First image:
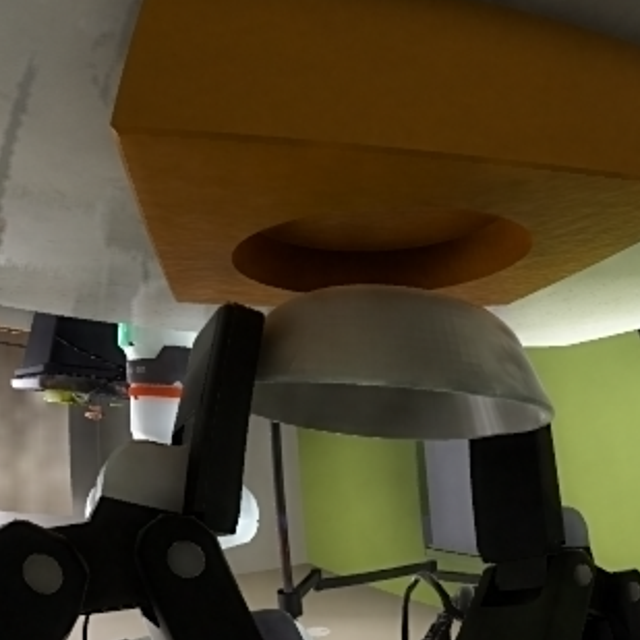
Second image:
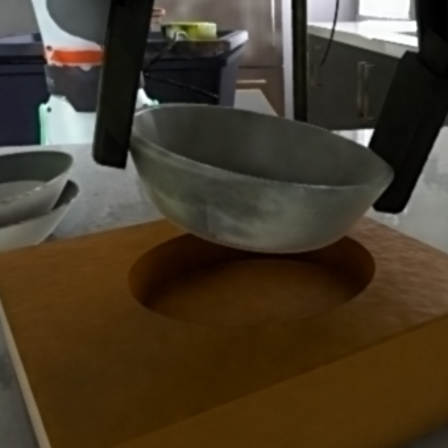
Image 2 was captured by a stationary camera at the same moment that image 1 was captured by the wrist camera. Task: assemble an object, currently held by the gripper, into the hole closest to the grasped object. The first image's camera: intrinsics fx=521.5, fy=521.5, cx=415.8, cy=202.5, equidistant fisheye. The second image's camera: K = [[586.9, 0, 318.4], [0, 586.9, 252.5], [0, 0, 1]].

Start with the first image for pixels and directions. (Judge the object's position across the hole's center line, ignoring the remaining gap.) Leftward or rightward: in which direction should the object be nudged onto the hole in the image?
Leftward

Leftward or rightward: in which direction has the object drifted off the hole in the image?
Rightward

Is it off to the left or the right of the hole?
right

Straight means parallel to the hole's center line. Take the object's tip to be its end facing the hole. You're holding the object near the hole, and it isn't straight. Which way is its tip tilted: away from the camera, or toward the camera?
away

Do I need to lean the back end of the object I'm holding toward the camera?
No.

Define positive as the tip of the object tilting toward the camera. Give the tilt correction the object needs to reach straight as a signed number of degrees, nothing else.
10

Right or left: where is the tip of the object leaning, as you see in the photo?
right

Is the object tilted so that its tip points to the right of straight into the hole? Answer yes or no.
yes
